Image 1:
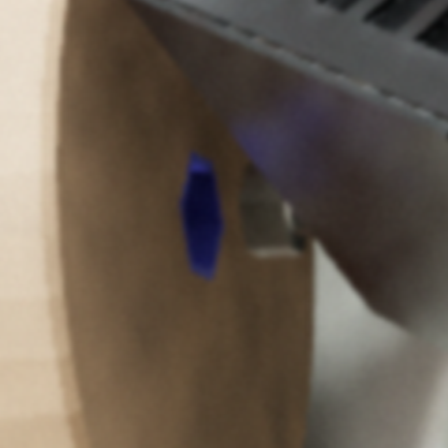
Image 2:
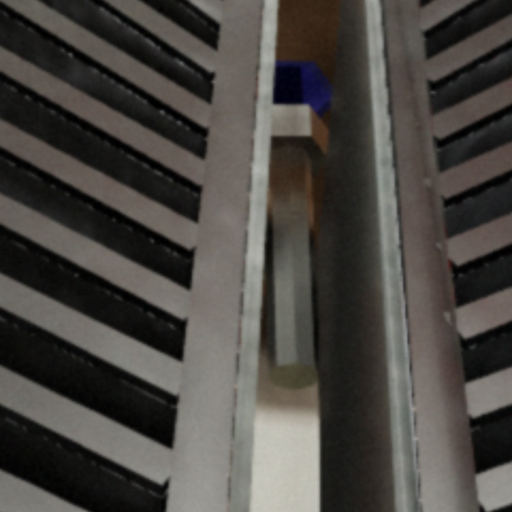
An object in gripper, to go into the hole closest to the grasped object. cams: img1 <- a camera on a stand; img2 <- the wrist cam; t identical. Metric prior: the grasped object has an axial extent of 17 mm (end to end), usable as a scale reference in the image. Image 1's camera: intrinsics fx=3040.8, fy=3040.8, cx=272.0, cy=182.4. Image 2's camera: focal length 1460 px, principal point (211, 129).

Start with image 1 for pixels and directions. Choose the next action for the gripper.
It's lined up and straight, so guide it straight in.
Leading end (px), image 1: (252, 210)
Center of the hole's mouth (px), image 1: (202, 216)
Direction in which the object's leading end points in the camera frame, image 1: [-0.96, 0.04, 0.27]
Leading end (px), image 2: (285, 129)
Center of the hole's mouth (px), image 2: (280, 96)
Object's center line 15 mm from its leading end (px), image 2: (293, 343)
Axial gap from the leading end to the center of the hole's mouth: 2.7 mm
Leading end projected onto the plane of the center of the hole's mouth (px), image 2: (284, 96)
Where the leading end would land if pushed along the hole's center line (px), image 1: (202, 212)
